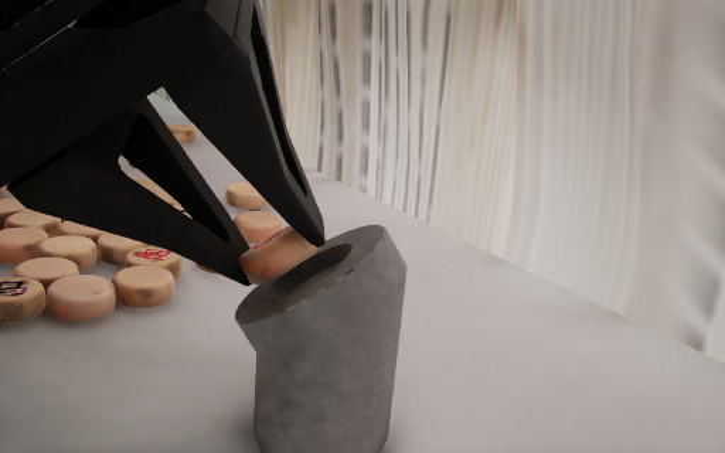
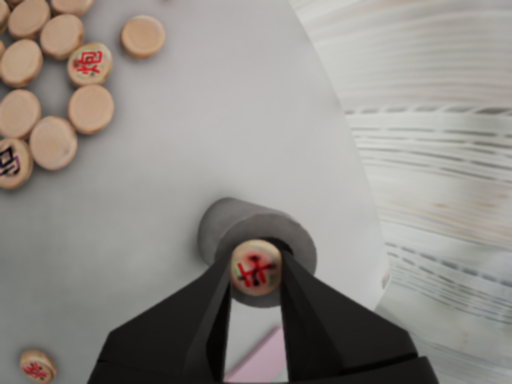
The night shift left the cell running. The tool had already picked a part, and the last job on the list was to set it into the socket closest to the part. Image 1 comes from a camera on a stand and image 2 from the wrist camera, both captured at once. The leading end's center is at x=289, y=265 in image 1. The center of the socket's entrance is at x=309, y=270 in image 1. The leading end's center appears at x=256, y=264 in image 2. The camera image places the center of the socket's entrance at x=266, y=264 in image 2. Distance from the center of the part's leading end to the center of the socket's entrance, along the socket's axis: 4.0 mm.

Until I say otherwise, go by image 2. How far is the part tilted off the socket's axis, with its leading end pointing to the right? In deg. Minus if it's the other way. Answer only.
+1
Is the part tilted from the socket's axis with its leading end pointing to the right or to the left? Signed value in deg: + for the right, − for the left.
+1
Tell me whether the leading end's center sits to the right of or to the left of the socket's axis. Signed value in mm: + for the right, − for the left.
-5.0
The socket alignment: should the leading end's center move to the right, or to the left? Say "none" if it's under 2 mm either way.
right
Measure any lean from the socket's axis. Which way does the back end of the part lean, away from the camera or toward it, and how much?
Toward the camera, 6 degrees.
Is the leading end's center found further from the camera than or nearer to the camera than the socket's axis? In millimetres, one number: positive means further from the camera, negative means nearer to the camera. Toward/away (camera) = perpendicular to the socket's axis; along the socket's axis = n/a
-2.7
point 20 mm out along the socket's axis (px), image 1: x=276, y=216
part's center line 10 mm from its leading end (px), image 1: x=273, y=238
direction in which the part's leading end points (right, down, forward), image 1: [0.50, 0.86, 0.12]
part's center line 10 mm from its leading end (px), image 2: x=256, y=270
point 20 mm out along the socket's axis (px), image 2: x=269, y=282
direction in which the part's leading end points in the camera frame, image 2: [-0.01, 0.00, 1.00]
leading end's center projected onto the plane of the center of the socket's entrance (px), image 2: x=255, y=261
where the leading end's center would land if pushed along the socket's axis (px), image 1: x=295, y=275
